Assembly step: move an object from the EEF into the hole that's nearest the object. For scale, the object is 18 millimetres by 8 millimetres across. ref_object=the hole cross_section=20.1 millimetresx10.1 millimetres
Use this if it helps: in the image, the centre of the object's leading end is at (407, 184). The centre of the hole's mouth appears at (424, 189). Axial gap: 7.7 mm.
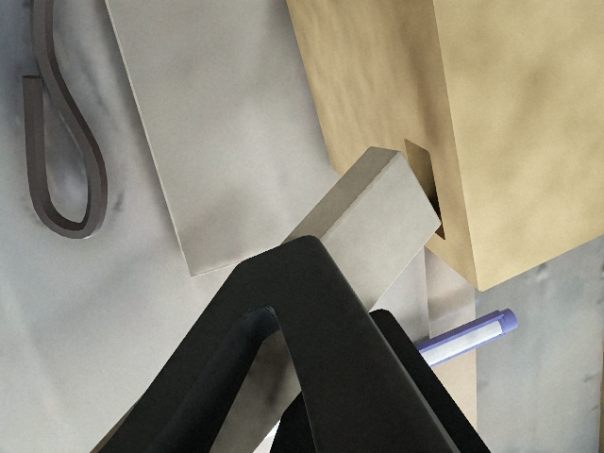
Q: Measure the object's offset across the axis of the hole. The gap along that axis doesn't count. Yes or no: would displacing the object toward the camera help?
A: No

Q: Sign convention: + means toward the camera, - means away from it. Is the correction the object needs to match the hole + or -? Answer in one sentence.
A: The correction is -.

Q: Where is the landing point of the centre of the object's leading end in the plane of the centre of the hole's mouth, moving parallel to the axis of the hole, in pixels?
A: (444, 168)

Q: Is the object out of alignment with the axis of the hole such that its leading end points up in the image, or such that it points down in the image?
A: up

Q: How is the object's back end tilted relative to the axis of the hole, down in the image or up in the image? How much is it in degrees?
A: 23.6° down

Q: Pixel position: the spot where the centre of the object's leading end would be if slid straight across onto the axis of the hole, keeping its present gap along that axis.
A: (390, 204)

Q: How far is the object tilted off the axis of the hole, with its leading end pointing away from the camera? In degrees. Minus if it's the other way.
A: 7.1

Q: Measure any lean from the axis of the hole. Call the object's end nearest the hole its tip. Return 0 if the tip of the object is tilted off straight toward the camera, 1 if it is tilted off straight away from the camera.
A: 1

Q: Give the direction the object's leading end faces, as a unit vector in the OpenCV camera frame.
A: [0.65, -0.71, 0.27]

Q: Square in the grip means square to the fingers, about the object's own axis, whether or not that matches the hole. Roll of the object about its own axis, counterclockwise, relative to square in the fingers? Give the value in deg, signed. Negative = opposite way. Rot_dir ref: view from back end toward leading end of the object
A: 0.9

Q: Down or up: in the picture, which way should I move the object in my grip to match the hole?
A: down

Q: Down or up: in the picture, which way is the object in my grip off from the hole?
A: up

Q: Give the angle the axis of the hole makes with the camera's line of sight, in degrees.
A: 68.2

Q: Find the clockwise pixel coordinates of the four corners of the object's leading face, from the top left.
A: (369, 144), (402, 150), (443, 223), (411, 214)
